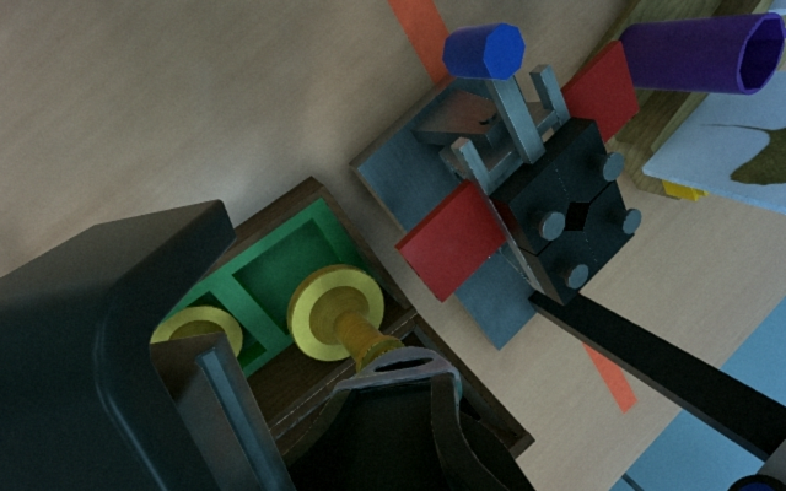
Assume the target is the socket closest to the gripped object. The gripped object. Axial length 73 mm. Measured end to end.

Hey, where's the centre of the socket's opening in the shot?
[298, 279]

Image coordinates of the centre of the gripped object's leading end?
[334, 310]

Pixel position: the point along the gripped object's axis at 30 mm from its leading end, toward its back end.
[365, 343]

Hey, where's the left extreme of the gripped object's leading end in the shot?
[286, 322]

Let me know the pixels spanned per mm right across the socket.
2.1

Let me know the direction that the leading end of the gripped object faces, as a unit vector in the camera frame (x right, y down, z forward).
[-0.47, -0.26, 0.84]

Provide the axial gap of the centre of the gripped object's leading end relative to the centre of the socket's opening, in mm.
33 mm

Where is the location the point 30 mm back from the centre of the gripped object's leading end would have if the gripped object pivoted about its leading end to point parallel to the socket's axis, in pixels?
[363, 349]

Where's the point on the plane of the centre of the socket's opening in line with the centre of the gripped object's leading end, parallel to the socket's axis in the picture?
[311, 277]

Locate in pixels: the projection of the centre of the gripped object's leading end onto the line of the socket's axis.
[320, 312]

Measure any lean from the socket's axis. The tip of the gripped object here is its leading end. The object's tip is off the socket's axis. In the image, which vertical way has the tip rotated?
Down

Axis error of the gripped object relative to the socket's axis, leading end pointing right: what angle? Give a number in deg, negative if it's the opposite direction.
-2

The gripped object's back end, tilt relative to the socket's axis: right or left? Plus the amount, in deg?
Right, 2°
